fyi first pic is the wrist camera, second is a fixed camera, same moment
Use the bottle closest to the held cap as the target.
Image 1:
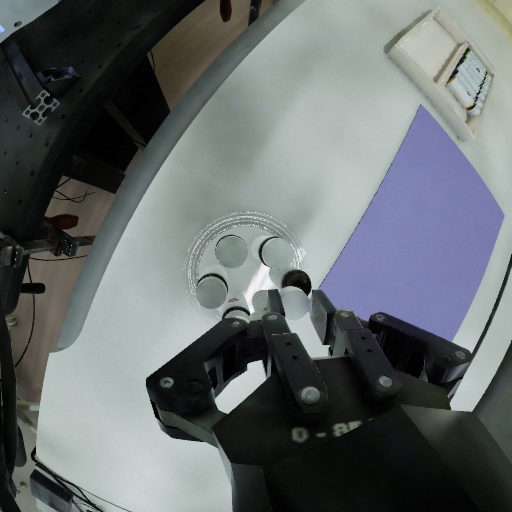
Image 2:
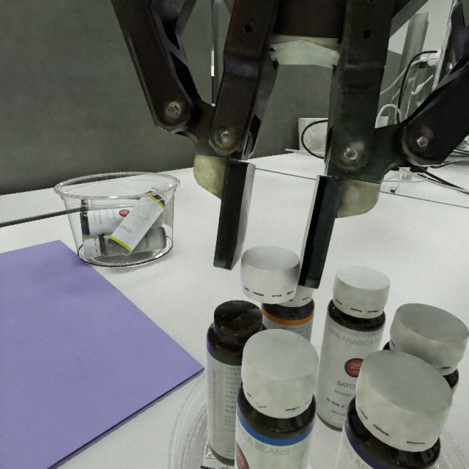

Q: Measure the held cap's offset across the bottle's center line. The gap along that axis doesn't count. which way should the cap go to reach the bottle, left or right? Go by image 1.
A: right

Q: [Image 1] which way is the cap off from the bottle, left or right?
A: left

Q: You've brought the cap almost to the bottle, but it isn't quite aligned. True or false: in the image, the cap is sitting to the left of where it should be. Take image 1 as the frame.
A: True

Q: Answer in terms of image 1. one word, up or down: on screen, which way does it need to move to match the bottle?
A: up

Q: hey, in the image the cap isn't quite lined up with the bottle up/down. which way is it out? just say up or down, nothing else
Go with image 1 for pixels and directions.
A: down
